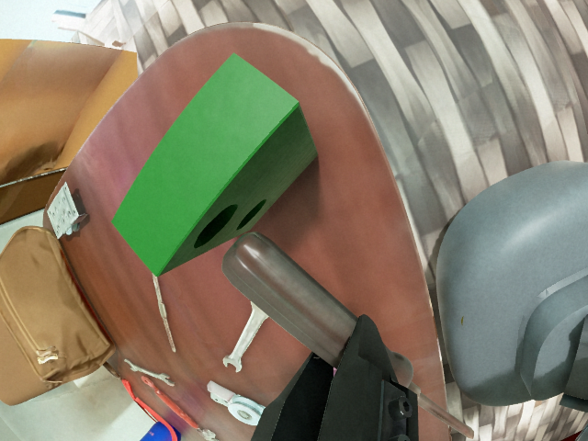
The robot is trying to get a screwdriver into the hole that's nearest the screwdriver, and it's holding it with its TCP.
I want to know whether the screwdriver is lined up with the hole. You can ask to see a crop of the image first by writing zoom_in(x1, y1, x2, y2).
zoom_in(140, 160, 360, 380)
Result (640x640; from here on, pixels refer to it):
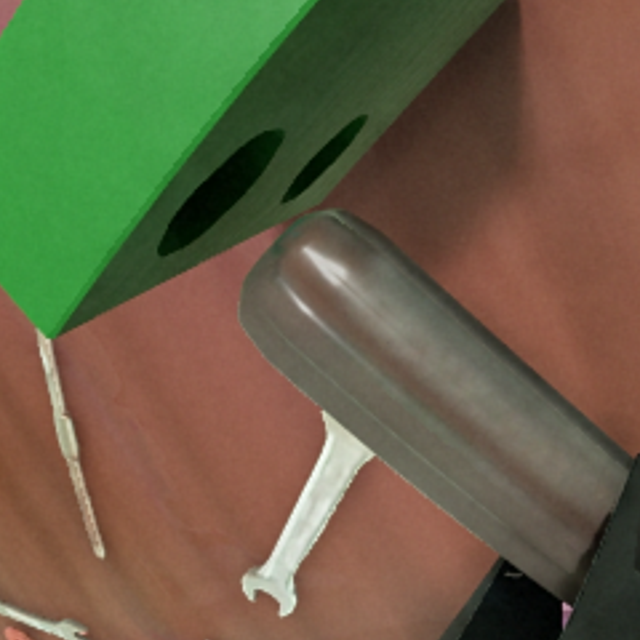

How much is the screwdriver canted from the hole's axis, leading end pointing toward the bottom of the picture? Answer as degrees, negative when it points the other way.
1

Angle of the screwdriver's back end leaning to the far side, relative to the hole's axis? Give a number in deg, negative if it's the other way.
-1
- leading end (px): [274, 248]
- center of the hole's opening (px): [222, 193]
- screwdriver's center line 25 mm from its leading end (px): [429, 390]
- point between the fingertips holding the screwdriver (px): [604, 497]
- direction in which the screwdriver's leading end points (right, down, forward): [-0.74, -0.67, 0.03]
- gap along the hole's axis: 9 mm
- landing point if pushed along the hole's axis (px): [219, 194]
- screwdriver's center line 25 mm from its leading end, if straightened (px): [427, 392]
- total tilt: 1°
